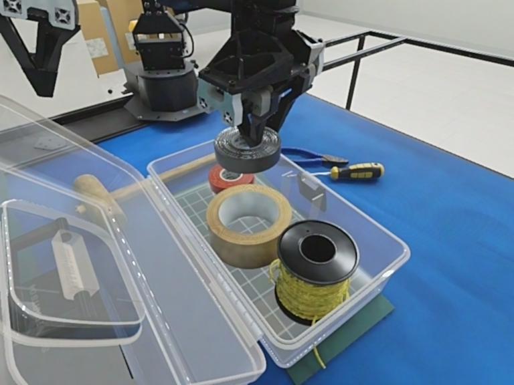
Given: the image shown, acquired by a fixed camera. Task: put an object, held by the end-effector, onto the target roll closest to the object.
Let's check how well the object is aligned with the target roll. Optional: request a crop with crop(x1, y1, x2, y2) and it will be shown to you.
crop(150, 100, 330, 280)
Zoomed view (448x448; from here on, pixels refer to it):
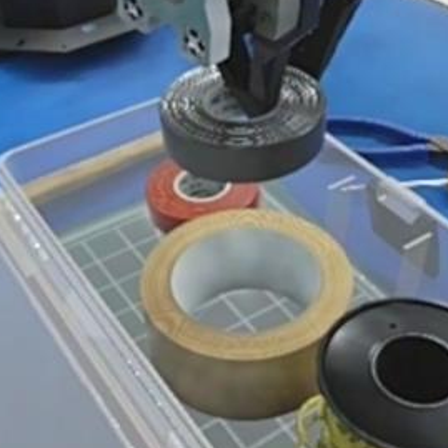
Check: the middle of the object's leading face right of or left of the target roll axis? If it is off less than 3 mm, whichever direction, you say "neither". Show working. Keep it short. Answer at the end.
Lower end at [244, 135], target roll at [246, 276]
Gap along the axis ≈ 74.9 mm
Pushed straight on, it lands at [247, 252]
Its miss has a component of 2.5 px right
Scale that way ≈ 1.89 px/mm
Offset = 2.5 / 1.89 = 1.3 mm
=> neither
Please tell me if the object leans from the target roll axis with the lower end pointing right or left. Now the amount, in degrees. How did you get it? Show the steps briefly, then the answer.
Lower end at [244, 135]
10 mm back along its center line: [243, 117]
If it were straight, that would be at [243, 117]
The difference has a component of 0.3 px left
At about 2.16 px/mm, that's 0.3 / 2.16 = 0.1 mm
Its rear end leans asin(0.1 / 10) = 1° that way, so its lower end points right
=> right, 1°
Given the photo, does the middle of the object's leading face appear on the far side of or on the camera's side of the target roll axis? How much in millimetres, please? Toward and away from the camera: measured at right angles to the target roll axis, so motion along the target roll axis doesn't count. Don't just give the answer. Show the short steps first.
Lower end at [244, 135], target roll at [246, 276]
Gap along the axis ≈ 74.9 mm
Pushed straight on, it lands at [247, 252]
Its miss has a component of 23.9 px away from the camera
Scale that way ≈ 1.3 px/mm
Offset = 23.9 / 1.3 = 18.4 mm
=> far side, 18.4 mm
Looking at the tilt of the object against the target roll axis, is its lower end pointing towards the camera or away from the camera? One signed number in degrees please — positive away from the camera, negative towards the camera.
0
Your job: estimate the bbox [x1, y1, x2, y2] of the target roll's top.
[138, 209, 352, 359]
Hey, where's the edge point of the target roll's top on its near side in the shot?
[248, 360]
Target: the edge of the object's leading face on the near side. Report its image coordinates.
[246, 185]
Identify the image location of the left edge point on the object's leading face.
[163, 138]
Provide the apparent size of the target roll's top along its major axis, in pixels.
214 px
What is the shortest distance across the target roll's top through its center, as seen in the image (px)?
151 px
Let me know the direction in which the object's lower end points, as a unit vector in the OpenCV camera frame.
[0.02, 0.75, 0.66]
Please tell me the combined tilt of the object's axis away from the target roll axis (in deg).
1°
